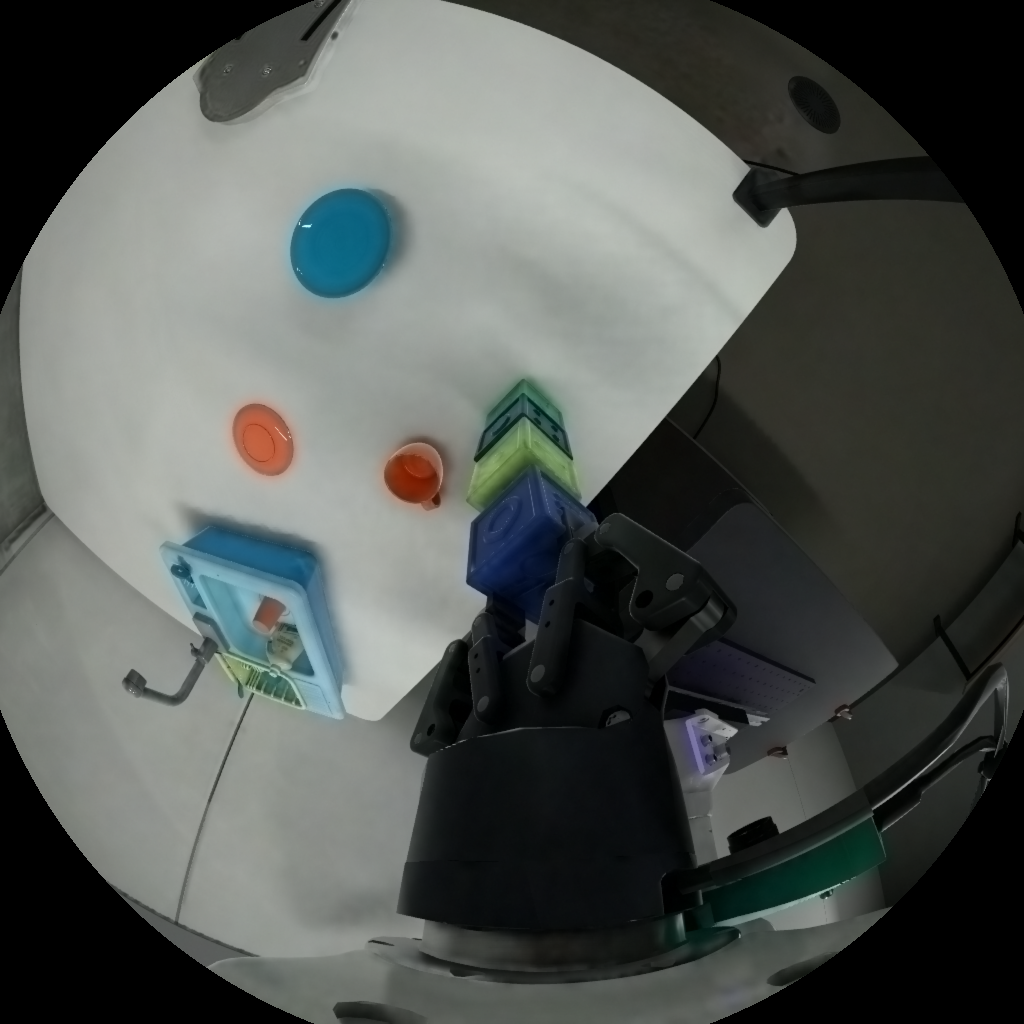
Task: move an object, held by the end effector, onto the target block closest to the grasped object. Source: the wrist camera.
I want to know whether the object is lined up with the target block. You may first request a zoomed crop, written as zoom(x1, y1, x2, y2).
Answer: zoom(440, 420, 650, 630)
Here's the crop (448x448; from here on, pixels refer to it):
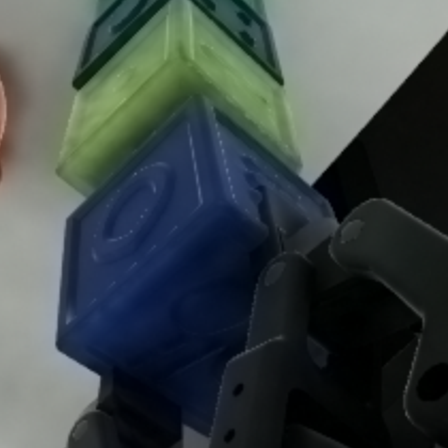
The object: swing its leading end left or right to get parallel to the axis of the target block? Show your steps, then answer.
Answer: Leading end at (198, 210)
50 mm back along its center line: (218, 329)
If it were straight, that would be at (200, 334)
The difference has a component of 17.3 px right
At about 4.33 px/mm, that's 17.3 / 4.33 = 4.0 mm
Its rear end leans asin(4.0 / 50) = 5° that way, so its leading end points left
=> right
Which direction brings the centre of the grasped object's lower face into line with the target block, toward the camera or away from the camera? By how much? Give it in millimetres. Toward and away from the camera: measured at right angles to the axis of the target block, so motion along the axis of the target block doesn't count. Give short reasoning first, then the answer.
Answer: Leading end at (198, 210), target block at (179, 173)
Gap along the axis ≈ 16.9 mm
Pushed straight on, it lands at (198, 177)
Its miss has a component of 4.4 px away from the camera
Scale that way ≈ 2.83 px/mm
Offset = 4.4 / 2.83 = 1.6 mm
=> toward, 1.6 mm
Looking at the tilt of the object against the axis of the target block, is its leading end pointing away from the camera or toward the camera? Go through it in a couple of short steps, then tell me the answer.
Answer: If it were straight, the object would be seen about 35° from end-on
It's seen about 34° from end-on
Its rear end leans 35 - 34 = 1° toward the camera, so its leading end points away from the camera
=> away
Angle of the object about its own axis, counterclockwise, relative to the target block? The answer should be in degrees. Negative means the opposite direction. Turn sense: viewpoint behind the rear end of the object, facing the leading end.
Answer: 0
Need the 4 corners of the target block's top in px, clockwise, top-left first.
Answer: (52, 175), (177, 55), (307, 171), (180, 272)
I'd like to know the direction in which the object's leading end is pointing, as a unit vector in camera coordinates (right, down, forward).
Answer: [-0.04, -0.53, 0.84]
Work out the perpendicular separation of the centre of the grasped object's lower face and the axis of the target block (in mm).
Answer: 5.8 mm
